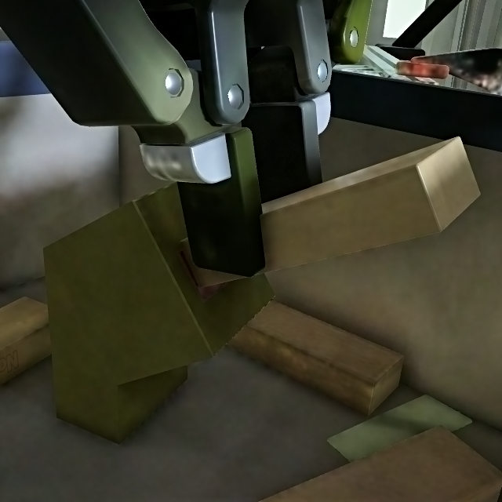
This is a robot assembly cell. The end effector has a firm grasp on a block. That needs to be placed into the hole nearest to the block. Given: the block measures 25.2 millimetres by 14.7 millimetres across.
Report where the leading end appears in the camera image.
(216, 249)
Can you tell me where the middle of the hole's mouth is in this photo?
(213, 260)
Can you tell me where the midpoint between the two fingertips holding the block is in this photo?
(261, 247)
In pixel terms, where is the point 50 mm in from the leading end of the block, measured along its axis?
(354, 209)
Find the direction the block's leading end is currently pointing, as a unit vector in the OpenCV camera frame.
[-0.71, 0.19, 0.68]
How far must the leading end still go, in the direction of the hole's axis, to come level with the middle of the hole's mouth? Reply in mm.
3 mm
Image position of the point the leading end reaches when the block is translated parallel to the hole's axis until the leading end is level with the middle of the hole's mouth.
(209, 252)
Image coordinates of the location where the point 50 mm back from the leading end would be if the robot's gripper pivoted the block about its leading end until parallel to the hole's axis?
(364, 187)
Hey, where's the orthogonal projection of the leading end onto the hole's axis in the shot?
(220, 257)
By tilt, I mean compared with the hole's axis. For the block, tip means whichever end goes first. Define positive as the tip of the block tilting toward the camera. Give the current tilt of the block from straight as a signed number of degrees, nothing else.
-11
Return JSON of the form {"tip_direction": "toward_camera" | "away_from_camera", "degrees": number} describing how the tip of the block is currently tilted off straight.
{"tip_direction": "away_from_camera", "degrees": 11}
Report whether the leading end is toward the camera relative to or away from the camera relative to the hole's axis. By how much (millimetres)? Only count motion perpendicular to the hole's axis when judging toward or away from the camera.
0 mm
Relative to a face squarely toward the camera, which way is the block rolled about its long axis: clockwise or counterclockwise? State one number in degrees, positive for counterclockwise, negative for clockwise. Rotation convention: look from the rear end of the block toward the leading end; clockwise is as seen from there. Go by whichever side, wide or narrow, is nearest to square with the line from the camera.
10
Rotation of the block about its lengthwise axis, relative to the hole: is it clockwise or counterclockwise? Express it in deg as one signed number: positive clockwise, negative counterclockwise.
1
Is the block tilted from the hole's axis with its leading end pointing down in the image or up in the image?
up
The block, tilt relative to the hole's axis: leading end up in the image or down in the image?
up
